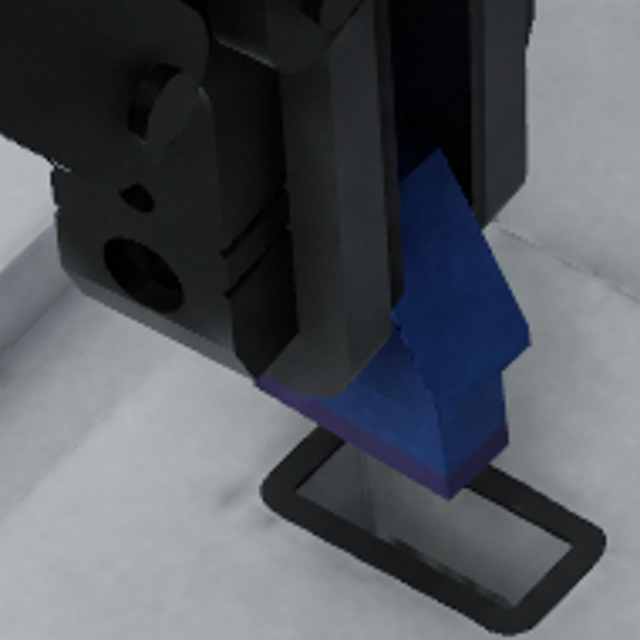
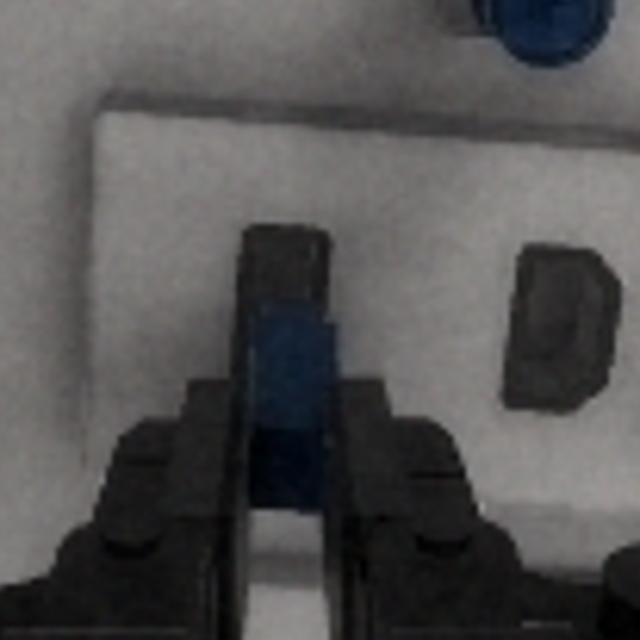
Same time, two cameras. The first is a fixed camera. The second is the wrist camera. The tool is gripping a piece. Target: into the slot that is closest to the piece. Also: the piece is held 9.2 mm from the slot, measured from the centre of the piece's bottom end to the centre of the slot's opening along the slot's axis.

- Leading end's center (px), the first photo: (381, 415)
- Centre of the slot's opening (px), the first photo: (433, 516)
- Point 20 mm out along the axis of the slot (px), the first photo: (410, 325)
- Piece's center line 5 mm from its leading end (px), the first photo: (374, 368)
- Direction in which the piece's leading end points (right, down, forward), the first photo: [0.09, 0.65, 0.76]
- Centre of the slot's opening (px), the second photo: (280, 313)
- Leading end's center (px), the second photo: (283, 365)
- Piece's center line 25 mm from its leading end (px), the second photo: (289, 461)
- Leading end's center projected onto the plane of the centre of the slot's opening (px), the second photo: (283, 336)
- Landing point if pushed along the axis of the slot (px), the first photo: (392, 502)
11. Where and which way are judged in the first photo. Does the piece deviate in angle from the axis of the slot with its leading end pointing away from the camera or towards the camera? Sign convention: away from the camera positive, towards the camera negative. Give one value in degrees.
1
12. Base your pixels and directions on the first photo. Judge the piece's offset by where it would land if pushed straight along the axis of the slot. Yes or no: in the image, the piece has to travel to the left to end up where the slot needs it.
No
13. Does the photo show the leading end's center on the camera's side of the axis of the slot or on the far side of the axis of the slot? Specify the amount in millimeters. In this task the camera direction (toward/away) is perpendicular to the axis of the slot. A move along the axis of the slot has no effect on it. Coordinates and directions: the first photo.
Far side, 1.8 mm
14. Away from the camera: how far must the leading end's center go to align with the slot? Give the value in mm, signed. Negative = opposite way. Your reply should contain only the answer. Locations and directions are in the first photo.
-1.8
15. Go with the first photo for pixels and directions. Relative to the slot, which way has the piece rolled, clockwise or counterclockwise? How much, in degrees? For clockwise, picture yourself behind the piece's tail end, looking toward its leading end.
Clockwise, 2 degrees
